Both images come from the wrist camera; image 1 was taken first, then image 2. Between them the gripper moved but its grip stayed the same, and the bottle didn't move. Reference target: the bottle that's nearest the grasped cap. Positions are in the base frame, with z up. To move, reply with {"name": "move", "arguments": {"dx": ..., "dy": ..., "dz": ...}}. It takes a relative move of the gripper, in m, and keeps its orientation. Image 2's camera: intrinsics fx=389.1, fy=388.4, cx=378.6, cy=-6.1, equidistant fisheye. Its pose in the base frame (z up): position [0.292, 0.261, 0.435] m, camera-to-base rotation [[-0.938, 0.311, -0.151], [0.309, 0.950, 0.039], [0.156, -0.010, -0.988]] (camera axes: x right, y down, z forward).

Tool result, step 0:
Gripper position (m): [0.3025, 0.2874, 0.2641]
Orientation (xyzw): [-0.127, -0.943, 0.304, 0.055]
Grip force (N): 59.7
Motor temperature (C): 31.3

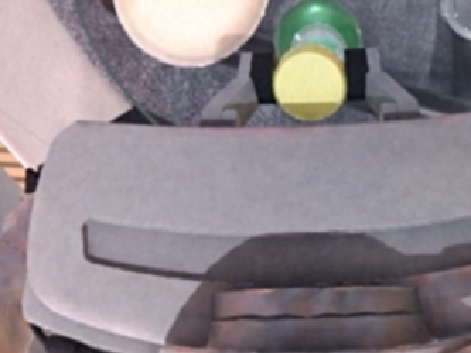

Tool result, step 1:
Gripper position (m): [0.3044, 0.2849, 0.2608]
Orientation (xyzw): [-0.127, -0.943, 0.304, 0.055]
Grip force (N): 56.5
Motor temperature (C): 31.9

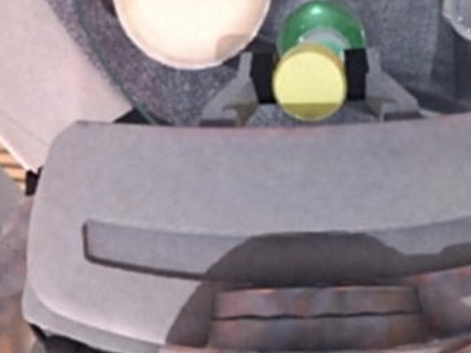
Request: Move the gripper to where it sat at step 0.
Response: {"name": "move", "arguments": {"dx": -0.0019, "dy": 0.0025, "dz": 0.0033}}
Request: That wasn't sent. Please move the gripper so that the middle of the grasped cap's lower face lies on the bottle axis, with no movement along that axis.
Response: {"name": "move", "arguments": {"dx": -0.0066, "dy": -0.0006, "dz": 0.0000}}
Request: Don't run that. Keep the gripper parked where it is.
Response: {"name": "move", "arguments": {"dx": 0.0000, "dy": 0.0000, "dz": 0.0000}}
